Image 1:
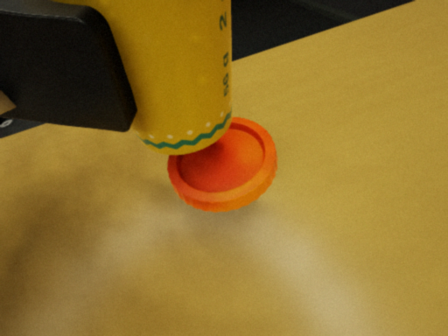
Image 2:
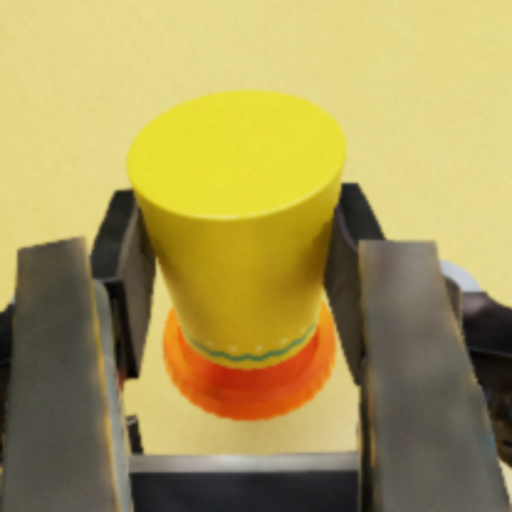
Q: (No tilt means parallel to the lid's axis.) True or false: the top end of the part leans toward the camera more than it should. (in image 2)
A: False

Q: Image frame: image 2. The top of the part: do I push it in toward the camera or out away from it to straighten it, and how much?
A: In toward the camera, 2.8 degrees

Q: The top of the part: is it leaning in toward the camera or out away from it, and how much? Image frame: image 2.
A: Out away from the camera, 2.8 degrees

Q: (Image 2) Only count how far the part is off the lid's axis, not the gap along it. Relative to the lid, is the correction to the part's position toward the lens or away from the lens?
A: Away from the lens

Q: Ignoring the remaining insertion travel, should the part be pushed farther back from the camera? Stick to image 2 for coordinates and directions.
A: Yes.

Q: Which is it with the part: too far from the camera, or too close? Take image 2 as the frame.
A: Too close to the camera, 9 mm.
